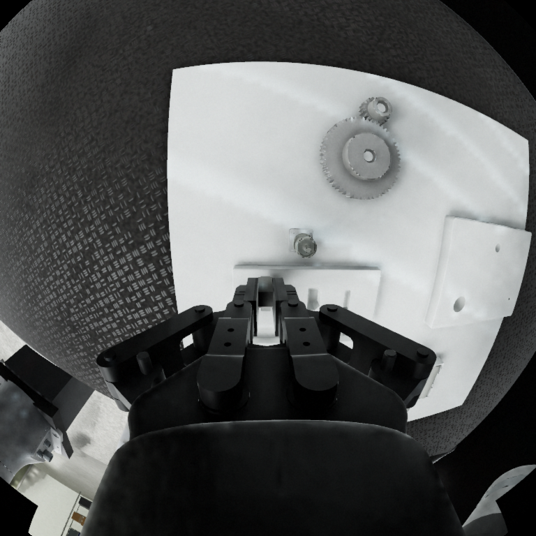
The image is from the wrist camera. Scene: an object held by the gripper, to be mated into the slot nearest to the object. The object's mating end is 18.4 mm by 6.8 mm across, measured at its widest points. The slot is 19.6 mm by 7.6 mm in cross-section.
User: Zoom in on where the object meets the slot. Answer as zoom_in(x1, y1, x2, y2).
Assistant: zoom_in(200, 230, 300, 330)
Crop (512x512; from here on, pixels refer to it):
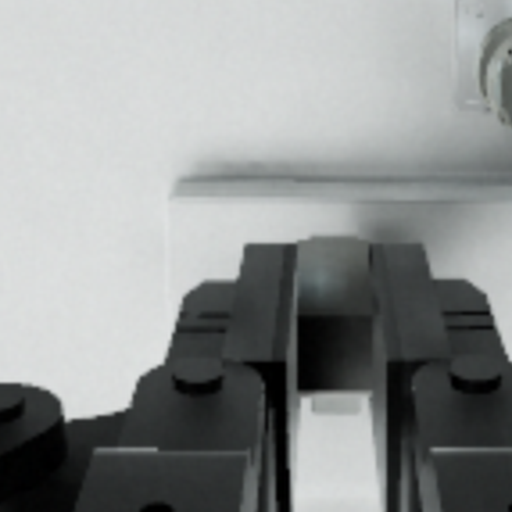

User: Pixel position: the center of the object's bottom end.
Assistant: (334, 299)

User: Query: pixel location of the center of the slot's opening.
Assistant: (336, 356)

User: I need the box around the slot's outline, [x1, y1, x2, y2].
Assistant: [311, 295, 363, 414]

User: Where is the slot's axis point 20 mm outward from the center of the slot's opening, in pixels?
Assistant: (337, 418)

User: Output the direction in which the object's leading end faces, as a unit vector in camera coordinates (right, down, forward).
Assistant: [-0.01, -0.18, 0.98]

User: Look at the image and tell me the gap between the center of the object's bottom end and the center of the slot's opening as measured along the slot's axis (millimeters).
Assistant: 8 mm

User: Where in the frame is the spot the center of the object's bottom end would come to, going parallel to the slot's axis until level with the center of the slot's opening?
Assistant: (334, 279)

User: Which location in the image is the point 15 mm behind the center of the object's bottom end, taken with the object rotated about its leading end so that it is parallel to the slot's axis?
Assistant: (334, 343)

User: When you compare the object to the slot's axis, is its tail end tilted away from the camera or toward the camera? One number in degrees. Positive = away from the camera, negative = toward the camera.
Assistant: -7

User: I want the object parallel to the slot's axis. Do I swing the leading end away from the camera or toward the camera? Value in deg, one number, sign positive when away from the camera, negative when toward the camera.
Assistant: -7

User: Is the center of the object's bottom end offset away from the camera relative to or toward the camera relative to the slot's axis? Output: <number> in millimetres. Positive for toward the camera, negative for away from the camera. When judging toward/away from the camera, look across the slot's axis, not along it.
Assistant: 12

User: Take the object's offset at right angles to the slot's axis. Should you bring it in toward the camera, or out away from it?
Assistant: Out away from it
